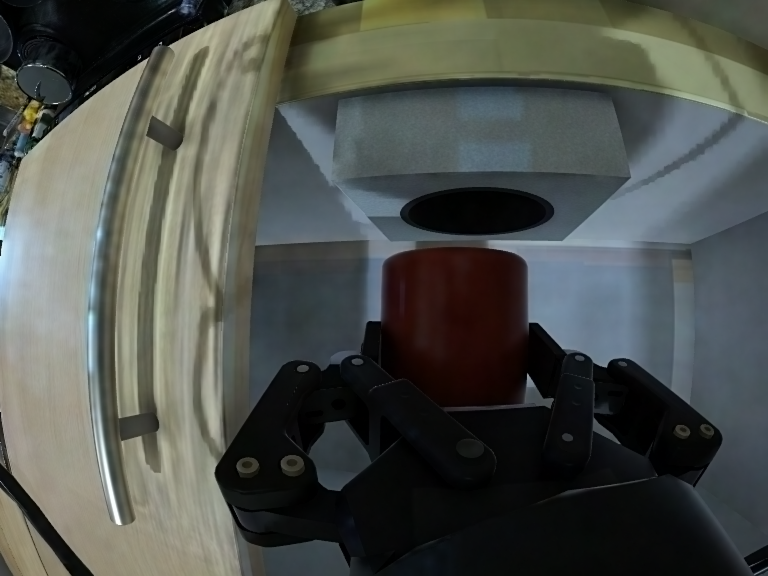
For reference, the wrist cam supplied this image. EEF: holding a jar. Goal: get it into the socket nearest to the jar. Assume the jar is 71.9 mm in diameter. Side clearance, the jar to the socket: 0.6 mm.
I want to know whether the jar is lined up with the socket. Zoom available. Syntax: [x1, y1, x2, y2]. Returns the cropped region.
[250, 90, 620, 460]
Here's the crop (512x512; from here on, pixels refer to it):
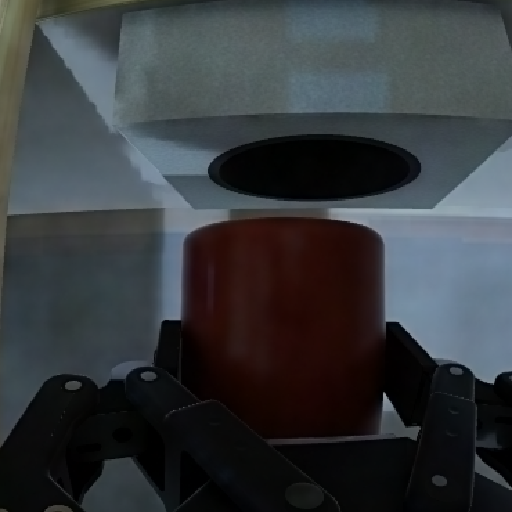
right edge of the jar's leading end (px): x=378, y=235
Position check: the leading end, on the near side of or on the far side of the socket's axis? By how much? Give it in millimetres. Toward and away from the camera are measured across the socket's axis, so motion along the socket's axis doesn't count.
near side, 7.8 mm
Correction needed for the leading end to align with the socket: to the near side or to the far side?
far side
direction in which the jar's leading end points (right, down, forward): [0.02, -1.00, 0.09]
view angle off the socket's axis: 72.4°
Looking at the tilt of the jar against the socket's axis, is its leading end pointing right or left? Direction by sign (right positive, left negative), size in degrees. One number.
-0.3
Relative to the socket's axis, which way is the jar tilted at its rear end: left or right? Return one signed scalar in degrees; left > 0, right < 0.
-0.3
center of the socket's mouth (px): x=314, y=174
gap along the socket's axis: 24.9 mm
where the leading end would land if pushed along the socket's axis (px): x=282, y=168
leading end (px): x=283, y=235
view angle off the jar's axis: 79.9°
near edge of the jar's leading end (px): x=278, y=214
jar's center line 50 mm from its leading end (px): x=281, y=377
